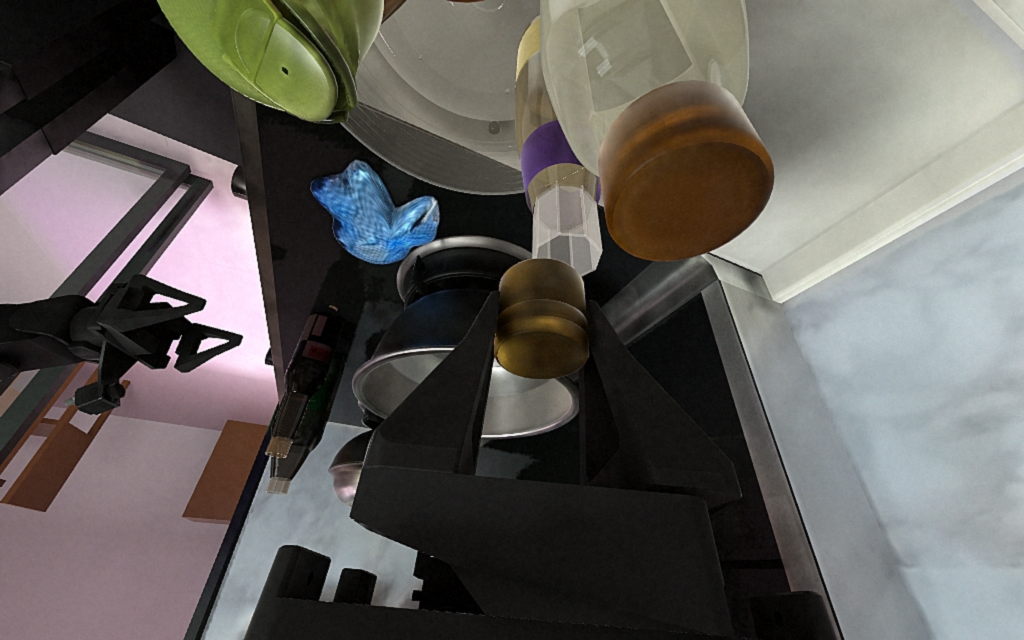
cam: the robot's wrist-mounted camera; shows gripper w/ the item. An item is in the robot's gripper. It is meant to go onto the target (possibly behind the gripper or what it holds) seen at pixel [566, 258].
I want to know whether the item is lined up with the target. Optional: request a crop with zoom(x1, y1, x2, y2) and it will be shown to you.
zoom(420, 160, 650, 390)
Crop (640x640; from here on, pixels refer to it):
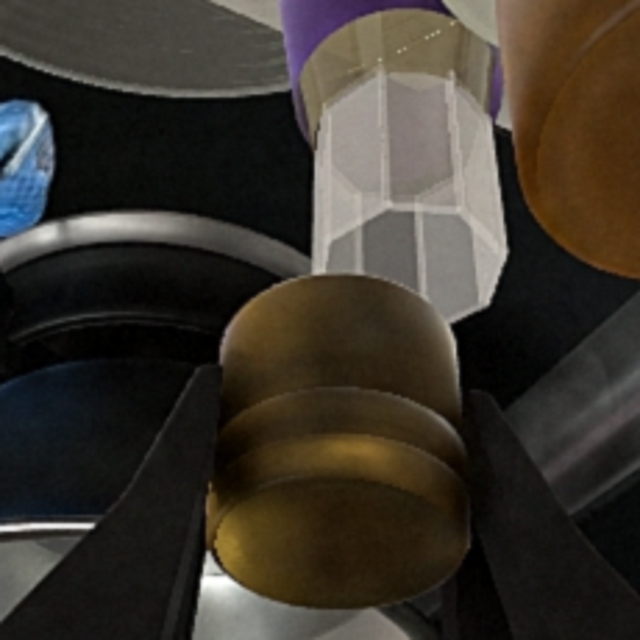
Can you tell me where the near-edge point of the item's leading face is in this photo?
(331, 269)
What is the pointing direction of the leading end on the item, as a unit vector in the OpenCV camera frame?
[0.05, -0.79, 0.61]
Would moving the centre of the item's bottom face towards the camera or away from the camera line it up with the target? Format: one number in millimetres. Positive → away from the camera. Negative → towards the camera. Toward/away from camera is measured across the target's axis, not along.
-5.8
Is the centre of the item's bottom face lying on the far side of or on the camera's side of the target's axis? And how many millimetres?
Far side, 5.8 mm
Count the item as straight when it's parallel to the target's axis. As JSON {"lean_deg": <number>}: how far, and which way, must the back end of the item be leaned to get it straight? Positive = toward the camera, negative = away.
{"lean_deg": -3}
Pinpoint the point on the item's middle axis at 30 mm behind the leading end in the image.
(336, 529)
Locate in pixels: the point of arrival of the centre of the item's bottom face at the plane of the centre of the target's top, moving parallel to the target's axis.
(337, 303)
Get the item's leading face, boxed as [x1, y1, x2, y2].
[220, 269, 455, 428]
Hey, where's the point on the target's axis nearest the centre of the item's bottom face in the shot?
(410, 326)
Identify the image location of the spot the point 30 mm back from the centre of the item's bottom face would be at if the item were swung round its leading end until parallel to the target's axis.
(338, 536)
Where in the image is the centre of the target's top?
(407, 273)
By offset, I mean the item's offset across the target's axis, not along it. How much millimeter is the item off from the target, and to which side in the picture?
10.5 mm to the left
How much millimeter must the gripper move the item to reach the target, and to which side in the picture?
10.5 mm to the right
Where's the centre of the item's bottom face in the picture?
(337, 356)
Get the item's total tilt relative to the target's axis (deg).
3°
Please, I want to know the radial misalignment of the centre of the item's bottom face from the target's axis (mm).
12.0 mm
